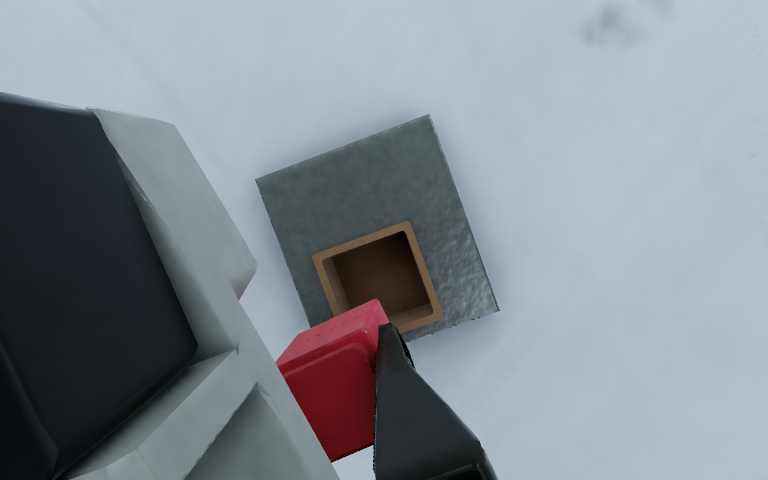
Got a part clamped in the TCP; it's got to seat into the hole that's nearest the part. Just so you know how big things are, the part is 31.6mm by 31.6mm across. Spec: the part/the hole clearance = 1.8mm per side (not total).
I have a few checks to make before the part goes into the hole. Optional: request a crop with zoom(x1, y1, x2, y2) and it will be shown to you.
zoom(130, 80, 530, 480)
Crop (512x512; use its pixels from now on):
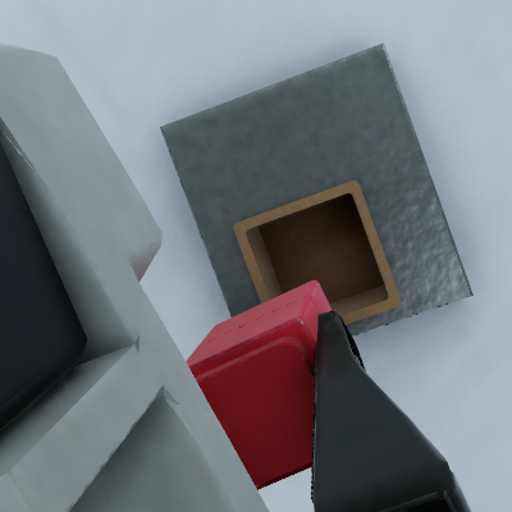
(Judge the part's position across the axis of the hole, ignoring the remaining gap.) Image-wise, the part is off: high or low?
Low
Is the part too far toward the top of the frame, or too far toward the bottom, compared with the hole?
Too far toward the bottom
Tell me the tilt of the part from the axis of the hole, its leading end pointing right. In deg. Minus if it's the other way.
1
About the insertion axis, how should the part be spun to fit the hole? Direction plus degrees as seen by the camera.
CW 6°
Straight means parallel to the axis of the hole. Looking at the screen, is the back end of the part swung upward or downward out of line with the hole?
downward
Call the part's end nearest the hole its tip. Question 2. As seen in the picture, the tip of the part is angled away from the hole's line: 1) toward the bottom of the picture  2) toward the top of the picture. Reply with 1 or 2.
2
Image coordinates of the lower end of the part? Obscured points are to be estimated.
(289, 354)
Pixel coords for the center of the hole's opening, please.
(317, 264)
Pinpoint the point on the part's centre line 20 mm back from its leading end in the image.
(279, 382)
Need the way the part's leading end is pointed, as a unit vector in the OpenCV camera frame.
[0.08, -0.11, 0.99]
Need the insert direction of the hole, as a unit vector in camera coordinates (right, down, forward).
[0.05, -0.07, 1.00]
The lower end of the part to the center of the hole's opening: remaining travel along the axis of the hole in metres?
Unclear from nearly end-on: probably 0.0280 to 0.0500 m. A look from the side would settle it.
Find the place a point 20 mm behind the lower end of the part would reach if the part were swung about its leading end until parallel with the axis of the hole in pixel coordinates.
(281, 379)
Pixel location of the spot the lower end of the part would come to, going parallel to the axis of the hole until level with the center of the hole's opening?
(299, 326)
